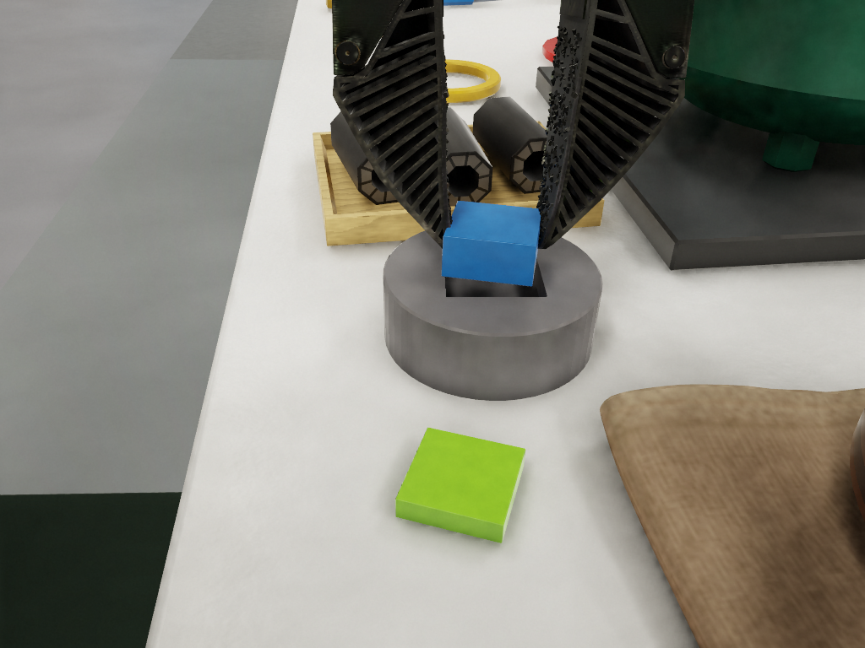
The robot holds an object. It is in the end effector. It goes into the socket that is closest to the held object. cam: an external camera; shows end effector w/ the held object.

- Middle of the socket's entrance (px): [492, 270]
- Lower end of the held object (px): [491, 261]
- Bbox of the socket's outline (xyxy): [442, 247, 547, 297]
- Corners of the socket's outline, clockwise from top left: [442, 247], [533, 247], [547, 297], [446, 297]
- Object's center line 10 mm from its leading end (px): [494, 228]
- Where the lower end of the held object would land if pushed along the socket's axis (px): [490, 273]
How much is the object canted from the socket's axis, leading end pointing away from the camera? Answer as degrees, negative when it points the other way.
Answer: -3.4
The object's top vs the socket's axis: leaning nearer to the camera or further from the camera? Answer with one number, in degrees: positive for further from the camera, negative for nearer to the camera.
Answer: 3.4
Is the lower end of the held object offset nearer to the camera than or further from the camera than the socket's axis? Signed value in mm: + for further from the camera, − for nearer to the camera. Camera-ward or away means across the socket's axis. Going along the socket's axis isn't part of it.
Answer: -1.5
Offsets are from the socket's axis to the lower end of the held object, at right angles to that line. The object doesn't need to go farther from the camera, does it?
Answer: Yes, it does.
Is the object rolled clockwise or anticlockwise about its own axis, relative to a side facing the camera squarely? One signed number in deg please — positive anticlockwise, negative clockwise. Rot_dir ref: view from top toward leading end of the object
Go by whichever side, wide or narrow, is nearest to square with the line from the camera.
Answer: -4.8
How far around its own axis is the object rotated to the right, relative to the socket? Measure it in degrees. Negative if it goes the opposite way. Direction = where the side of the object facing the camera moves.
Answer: -12.3
